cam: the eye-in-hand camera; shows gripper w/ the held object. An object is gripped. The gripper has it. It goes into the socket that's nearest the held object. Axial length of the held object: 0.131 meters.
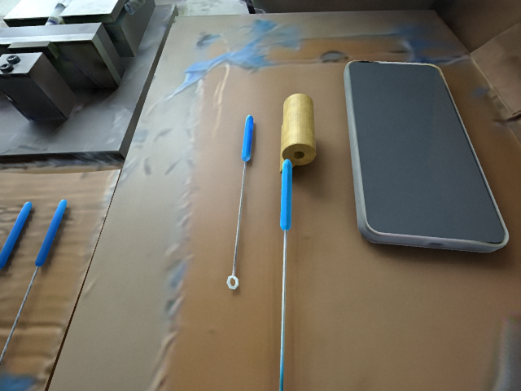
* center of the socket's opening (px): x=298, y=155
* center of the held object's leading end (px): x=287, y=160
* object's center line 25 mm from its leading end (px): x=286, y=196
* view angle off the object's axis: 54°
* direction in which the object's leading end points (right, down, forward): [0.07, -0.88, 0.47]
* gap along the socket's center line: 4.4 mm
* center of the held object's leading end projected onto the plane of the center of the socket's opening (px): x=287, y=154
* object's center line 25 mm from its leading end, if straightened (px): x=286, y=195
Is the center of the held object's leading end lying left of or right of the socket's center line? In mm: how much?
6.9 mm left
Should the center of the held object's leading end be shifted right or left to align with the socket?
right
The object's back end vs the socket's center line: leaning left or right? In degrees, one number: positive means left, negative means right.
0
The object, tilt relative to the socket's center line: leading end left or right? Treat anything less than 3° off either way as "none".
none
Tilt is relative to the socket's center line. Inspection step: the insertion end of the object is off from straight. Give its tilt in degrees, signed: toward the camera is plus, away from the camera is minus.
3°
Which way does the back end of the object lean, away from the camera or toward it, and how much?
Away from the camera, 3 degrees.
